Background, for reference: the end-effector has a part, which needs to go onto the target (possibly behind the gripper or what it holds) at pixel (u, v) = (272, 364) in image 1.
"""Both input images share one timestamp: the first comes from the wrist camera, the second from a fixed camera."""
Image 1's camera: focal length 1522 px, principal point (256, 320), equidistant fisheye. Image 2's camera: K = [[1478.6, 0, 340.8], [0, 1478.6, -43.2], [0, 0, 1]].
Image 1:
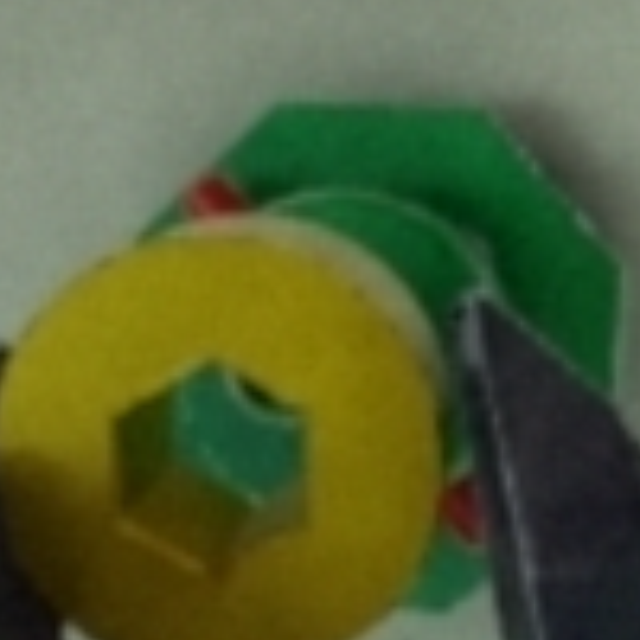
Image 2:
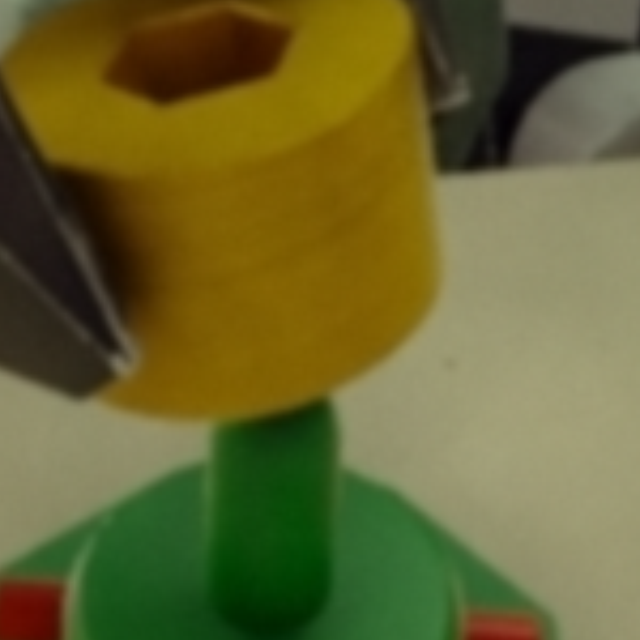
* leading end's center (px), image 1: (254, 411)
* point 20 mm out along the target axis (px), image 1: (177, 373)
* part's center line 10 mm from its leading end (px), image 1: (230, 442)
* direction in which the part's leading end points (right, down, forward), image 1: [0.14, -0.13, 0.98]
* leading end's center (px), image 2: (243, 281)
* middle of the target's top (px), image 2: (278, 387)
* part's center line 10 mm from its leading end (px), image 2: (217, 149)
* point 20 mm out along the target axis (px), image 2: (294, 120)
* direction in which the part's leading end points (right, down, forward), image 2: [0.13, 0.90, 0.41]
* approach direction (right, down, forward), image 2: [-0.06, 0.91, 0.40]
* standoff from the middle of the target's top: 7.2 mm
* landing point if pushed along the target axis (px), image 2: (239, 371)
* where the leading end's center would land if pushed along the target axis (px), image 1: (283, 406)
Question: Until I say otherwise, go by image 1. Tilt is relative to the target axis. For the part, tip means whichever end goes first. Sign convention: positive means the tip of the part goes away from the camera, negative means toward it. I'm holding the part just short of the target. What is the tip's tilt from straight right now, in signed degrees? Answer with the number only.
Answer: 7
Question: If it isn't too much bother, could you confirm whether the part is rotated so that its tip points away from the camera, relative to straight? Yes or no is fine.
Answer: Yes
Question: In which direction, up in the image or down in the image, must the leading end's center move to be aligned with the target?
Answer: up
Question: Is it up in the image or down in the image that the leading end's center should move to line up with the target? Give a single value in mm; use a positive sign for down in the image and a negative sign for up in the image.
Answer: -3.0
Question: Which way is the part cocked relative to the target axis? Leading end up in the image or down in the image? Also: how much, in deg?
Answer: up, 9 degrees
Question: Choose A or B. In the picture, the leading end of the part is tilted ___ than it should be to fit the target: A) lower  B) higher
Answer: B
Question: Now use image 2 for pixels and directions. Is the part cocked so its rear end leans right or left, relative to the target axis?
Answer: left
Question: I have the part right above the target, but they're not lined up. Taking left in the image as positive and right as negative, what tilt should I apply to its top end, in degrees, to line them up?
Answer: -11°
